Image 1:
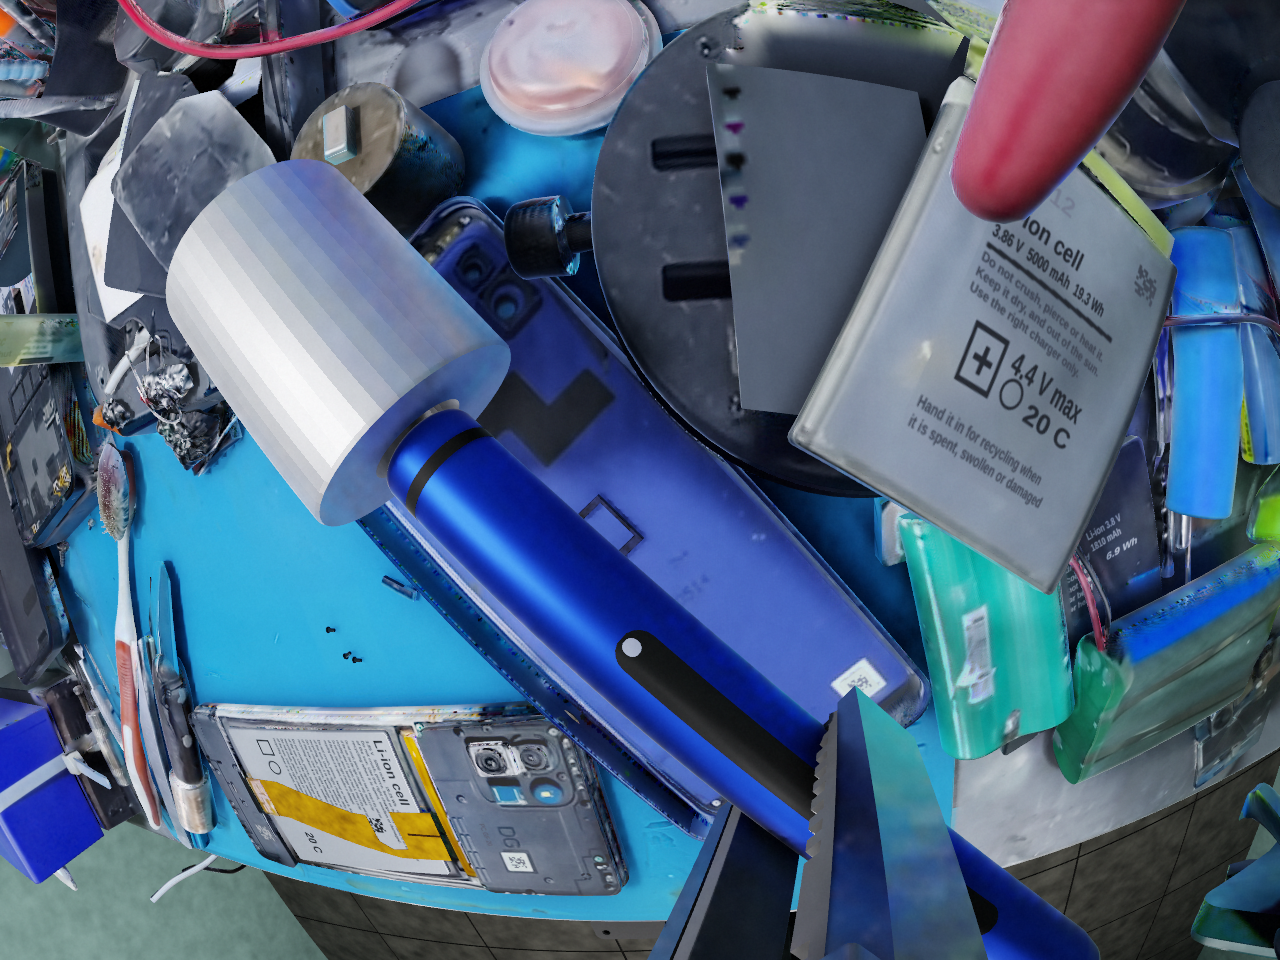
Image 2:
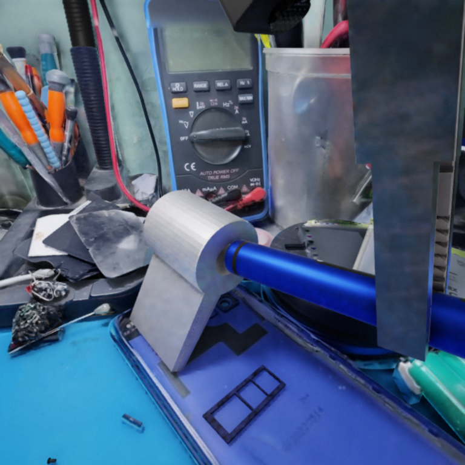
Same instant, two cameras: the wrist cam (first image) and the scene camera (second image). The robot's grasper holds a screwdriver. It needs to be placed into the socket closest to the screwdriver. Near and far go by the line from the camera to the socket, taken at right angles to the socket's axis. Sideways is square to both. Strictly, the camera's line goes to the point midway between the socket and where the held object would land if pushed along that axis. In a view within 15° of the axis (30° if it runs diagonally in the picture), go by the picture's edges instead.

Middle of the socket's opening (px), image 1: (418, 439)
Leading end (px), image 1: (423, 446)
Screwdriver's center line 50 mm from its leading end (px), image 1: (678, 682)
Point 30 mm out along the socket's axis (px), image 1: (551, 581)
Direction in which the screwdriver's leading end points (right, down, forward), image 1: [-0.75, -0.64, 0.16]
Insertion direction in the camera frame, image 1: [-0.70, -0.72, -0.03]
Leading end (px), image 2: (234, 255)
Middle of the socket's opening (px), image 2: (229, 259)
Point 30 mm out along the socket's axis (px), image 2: (277, 291)
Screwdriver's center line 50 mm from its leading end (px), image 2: (336, 288)
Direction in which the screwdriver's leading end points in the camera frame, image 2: [-0.74, -0.19, 0.64]
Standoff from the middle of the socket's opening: 2.2 mm
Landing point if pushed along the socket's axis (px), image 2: (231, 253)
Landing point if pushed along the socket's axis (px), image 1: (413, 436)
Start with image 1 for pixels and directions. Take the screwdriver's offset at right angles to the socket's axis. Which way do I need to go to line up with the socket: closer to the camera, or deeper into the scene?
Deeper into the scene.
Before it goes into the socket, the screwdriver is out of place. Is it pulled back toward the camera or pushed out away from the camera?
Pulled back
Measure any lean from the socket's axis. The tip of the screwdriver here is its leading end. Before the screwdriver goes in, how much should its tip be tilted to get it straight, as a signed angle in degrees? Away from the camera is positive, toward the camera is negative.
-12°
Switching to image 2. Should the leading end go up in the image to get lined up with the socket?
No
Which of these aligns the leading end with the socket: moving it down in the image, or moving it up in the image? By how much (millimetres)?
Down, 2.7 mm
